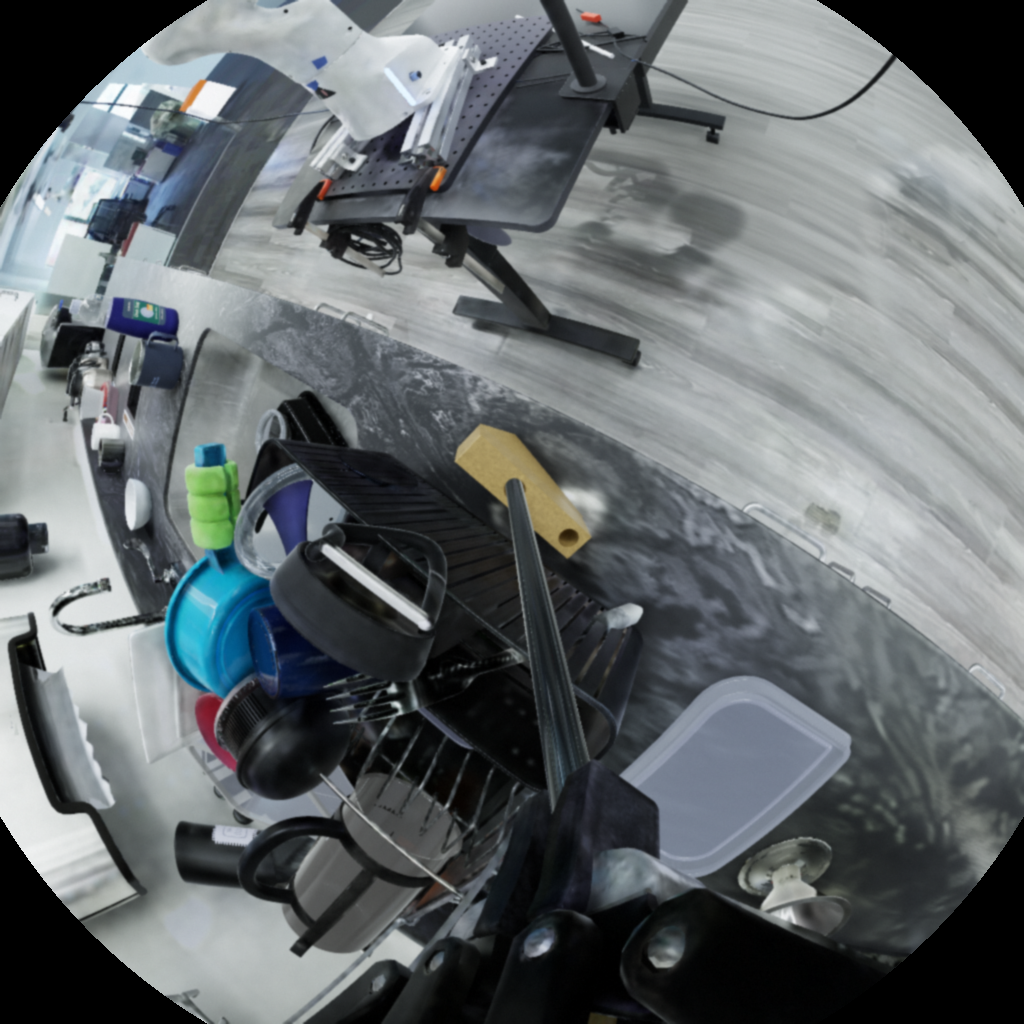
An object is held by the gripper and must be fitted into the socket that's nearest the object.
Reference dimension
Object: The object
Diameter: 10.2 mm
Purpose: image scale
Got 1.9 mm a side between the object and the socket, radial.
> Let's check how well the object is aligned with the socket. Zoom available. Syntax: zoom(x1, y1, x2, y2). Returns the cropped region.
zoom(470, 430, 570, 530)
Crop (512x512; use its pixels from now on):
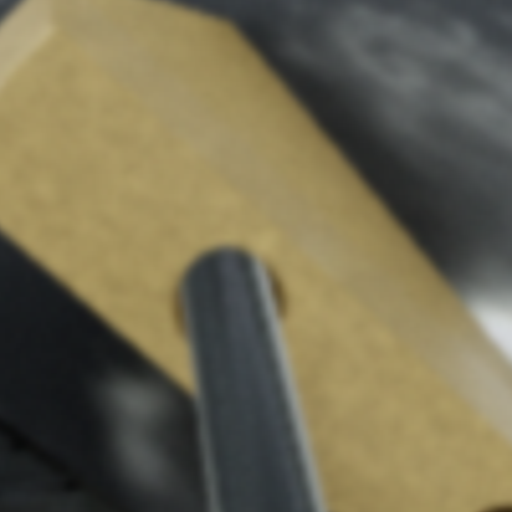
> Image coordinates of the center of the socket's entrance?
(229, 307)
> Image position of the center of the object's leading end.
(225, 287)
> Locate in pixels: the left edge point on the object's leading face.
(182, 295)
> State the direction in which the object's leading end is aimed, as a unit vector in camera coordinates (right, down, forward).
[-0.06, -0.40, 0.91]
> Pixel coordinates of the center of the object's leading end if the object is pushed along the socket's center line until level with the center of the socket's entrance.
(218, 255)
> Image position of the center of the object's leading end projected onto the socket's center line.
(236, 341)
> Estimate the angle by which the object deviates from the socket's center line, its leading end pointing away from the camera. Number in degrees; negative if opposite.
0
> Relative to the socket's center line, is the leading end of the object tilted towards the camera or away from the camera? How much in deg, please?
0 degrees
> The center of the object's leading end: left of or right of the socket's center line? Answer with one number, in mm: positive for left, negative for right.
0
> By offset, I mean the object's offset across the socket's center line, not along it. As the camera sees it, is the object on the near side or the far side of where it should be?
the near side
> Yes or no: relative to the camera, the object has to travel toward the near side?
No
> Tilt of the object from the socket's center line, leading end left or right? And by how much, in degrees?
0 degrees
